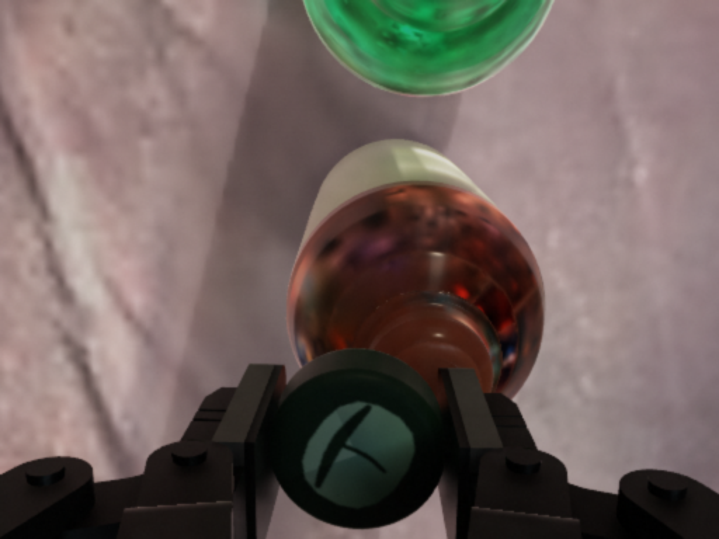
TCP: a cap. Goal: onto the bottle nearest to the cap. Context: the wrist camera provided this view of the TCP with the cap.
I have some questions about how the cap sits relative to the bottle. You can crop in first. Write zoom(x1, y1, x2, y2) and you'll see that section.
zoom(100, 119, 520, 539)
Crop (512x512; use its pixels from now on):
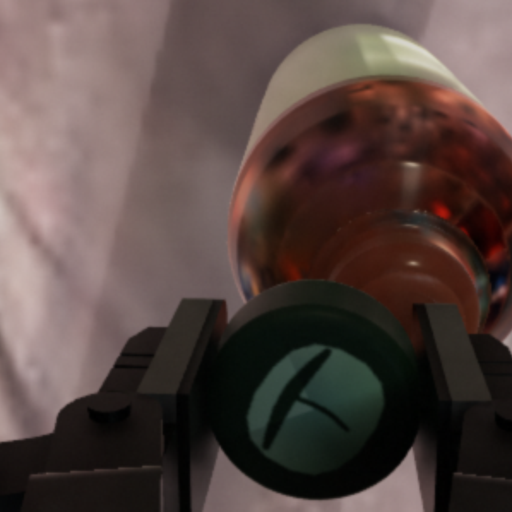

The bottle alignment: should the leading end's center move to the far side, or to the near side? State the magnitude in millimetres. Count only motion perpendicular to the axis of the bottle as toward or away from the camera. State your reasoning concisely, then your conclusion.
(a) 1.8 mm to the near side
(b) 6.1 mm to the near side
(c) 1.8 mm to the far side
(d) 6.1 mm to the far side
Leading end at (317, 367), bottle at (404, 330)
Gap along the axis ≈ 7.2 mm
Pushed straight on, it lands at (318, 347)
Its miss has a component of 10.4 px to the far side
Scale that way ≈ 5.68 px/mm
Offset = 10.4 / 5.68 = 1.8 mm
Answer: a

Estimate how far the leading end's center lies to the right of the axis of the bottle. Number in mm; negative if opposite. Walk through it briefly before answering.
Leading end at (317, 367), bottle at (404, 330)
Gap along the axis ≈ 7.2 mm
Pushed straight on, it lands at (318, 347)
Its miss has a component of 87.4 px left
Scale that way ≈ 6.17 px/mm
Offset = 87.4 / 6.17 = 14.2 mm
Answer: -14.2

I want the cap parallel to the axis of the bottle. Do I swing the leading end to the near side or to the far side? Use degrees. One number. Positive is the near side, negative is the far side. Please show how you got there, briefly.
If it were straight, the cap would be seen about 26° from end-on
It's seen about 23° from end-on
Its rear end leans 26 - 23 = 3° to the near side, so its leading end points to the far side
Answer: 3
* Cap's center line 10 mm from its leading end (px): (316, 395)
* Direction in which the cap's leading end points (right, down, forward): [0.01, -0.20, 0.98]
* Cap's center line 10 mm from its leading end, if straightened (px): (317, 398)
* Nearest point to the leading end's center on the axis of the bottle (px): (408, 350)
